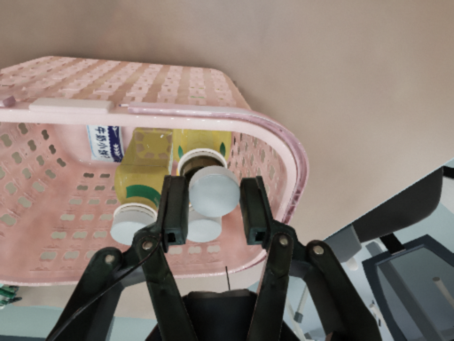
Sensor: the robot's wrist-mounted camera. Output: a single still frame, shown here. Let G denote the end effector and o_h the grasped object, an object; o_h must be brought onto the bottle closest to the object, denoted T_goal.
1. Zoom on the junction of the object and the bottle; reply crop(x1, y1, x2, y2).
crop(160, 140, 260, 240)
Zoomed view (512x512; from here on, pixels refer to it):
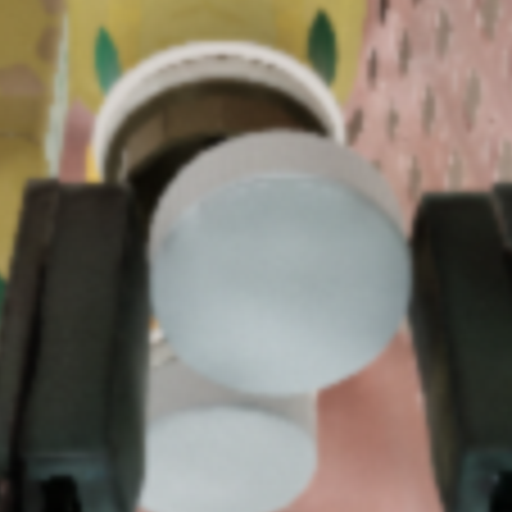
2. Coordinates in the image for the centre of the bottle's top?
(223, 211)
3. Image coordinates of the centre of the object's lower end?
(278, 245)
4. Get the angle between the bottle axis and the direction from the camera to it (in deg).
42 degrees
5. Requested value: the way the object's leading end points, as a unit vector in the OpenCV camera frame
[-0.10, -0.45, 0.89]
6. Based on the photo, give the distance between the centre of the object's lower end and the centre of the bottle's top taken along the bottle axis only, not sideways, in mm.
8.5 mm
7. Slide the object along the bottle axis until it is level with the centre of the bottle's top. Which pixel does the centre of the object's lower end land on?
(275, 207)
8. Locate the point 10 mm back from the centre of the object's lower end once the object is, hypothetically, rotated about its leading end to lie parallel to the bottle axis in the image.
(282, 293)
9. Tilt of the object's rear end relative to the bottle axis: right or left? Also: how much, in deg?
0 degrees
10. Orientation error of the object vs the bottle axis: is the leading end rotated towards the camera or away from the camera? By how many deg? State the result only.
away, 13 degrees
